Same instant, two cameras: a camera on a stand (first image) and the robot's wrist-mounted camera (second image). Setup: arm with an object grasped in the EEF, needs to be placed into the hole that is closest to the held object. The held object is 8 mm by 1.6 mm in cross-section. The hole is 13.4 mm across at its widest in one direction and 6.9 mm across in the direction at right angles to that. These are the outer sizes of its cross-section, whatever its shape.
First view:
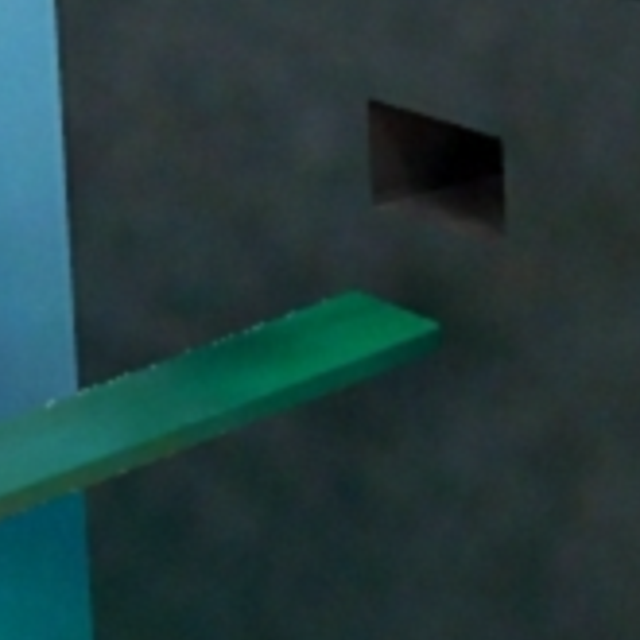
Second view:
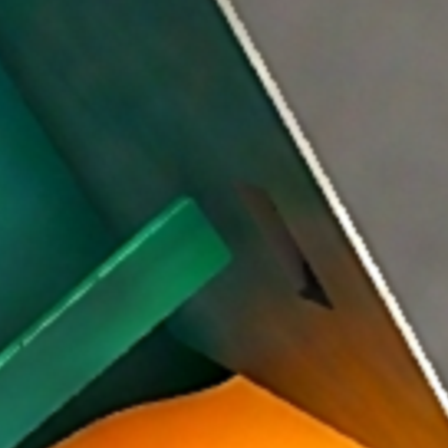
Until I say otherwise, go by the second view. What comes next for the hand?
Tilt the object's back end 4 deg toward the top of the picture and 4 deg nearer to the camera, pivoting on its leading end. Turn it 5 deg anticlockwise, as seen from its back end. Shift the object 5.3 mm toward the bottom of the picture and 7.8 mm nearer to the camera. Then guide it straight in.
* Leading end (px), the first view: [399, 318]
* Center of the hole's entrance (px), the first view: [435, 172]
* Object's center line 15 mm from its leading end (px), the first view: [216, 388]
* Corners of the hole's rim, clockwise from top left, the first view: [366, 97], [502, 138], [506, 250], [371, 205]
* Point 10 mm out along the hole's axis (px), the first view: [304, 206]
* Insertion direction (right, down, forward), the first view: [0.82, -0.17, 0.55]
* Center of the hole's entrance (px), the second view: [282, 244]
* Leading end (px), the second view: [210, 225]
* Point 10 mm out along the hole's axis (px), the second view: [188, 314]
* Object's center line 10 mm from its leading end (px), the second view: [126, 297]
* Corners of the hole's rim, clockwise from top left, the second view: [229, 178], [265, 188], [336, 311], [297, 295]
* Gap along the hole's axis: 1.9 mm
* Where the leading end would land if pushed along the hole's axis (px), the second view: [226, 212]
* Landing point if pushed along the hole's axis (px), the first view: [424, 312]
